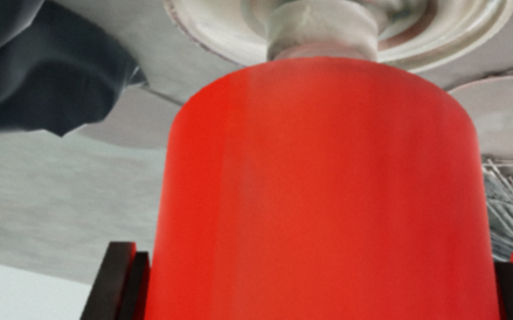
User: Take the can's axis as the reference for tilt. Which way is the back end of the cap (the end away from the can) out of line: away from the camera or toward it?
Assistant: Toward it

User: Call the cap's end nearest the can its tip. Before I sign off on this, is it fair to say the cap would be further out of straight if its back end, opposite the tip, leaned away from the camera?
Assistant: No

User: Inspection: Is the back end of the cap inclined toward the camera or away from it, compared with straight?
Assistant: The back end is inclined 13° toward the camera.

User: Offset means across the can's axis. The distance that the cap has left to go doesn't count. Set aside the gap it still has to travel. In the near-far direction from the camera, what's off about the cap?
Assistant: It's too near the camera.

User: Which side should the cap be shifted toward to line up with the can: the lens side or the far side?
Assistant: the far side

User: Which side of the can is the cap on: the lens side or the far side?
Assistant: the lens side
